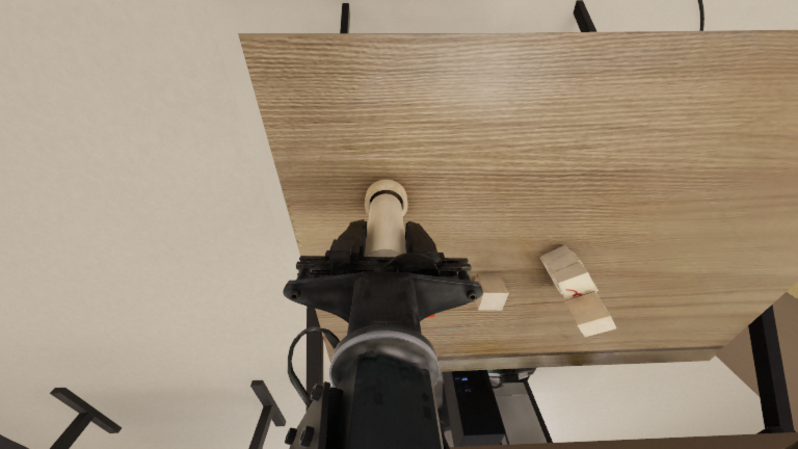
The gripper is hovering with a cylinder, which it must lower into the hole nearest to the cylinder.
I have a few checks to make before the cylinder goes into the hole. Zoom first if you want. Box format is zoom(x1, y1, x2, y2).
zoom(310, 170, 460, 320)
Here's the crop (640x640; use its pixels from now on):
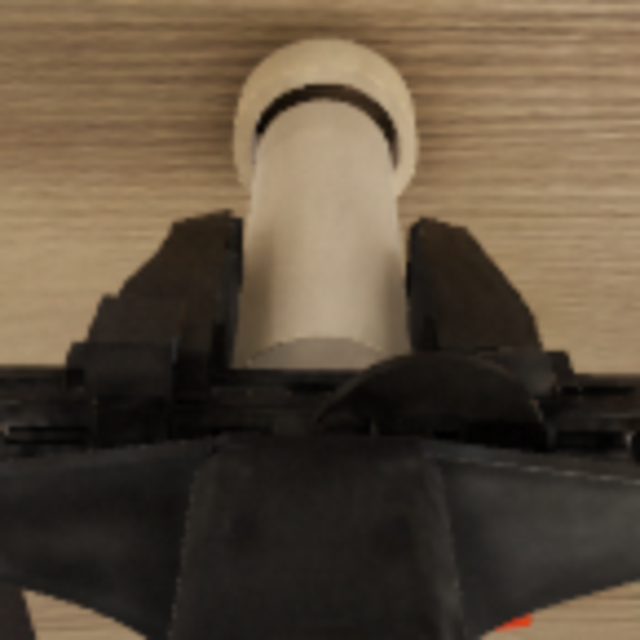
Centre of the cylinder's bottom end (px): (323, 162)
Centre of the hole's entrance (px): (325, 150)
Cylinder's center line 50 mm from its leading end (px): (323, 279)
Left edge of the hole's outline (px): (250, 149)
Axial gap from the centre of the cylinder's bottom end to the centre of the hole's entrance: 5 mm
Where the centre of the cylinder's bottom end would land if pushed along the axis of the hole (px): (323, 151)
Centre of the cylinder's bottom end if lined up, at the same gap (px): (325, 162)
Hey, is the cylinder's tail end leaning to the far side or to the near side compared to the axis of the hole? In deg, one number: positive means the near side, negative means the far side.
+5.4
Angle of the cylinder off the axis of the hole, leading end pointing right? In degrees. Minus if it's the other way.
-0.4
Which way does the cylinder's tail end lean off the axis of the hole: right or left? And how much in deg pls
Right, 0.4 degrees
